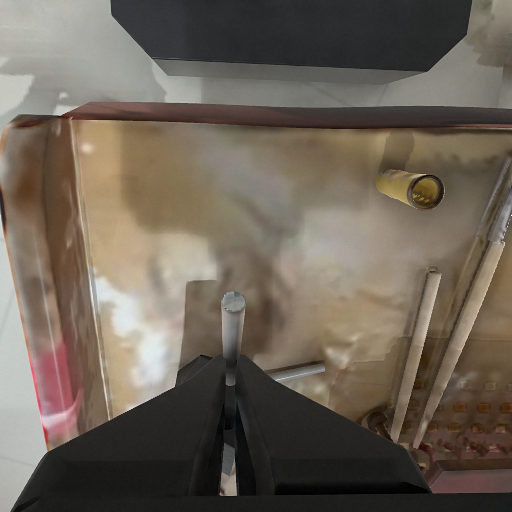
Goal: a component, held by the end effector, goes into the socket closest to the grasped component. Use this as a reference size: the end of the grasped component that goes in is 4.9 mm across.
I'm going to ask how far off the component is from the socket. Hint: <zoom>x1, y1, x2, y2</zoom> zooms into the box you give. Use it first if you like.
<zoom>170, 310, 310, 450</zoom>
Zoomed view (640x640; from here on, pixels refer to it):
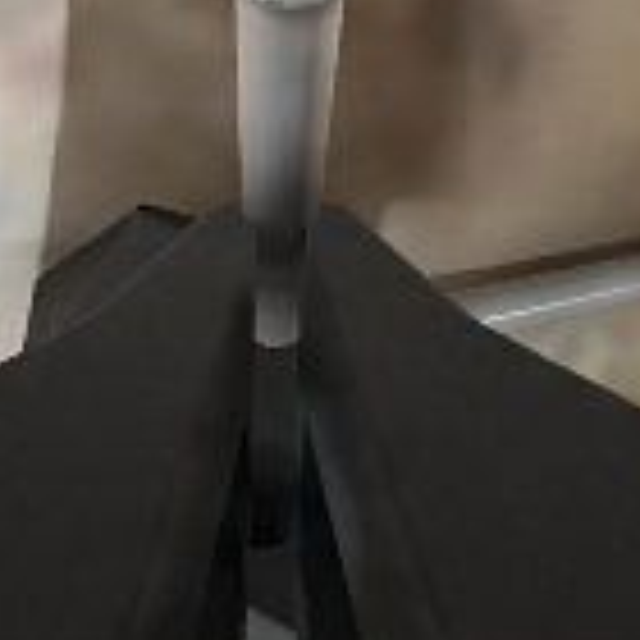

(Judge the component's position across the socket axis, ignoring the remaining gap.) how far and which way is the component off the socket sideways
1.0 mm left

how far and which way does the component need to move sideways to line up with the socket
1.0 mm right

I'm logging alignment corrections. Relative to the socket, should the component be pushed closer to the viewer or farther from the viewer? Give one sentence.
It should be pushed closer to the viewer.

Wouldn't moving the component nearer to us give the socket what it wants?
Yes

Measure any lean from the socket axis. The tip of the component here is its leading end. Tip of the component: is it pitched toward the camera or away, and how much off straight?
Away, 4°

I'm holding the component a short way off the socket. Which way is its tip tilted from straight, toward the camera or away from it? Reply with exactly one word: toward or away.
away

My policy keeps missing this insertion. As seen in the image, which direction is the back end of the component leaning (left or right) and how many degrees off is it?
Left, 3 degrees

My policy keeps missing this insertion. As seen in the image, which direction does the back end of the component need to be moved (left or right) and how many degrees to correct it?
Right, 3 degrees
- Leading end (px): x=276, y=316
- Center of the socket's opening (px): x=257, y=493
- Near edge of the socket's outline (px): x=247, y=548
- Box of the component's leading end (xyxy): [245, 287, 307, 347]
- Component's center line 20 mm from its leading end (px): x=282, y=179
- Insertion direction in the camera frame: [-0.13, 0.71, 0.70]
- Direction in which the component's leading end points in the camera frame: [-0.06, 0.66, 0.75]
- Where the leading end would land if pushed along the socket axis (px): x=254, y=442
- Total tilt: 5 deg
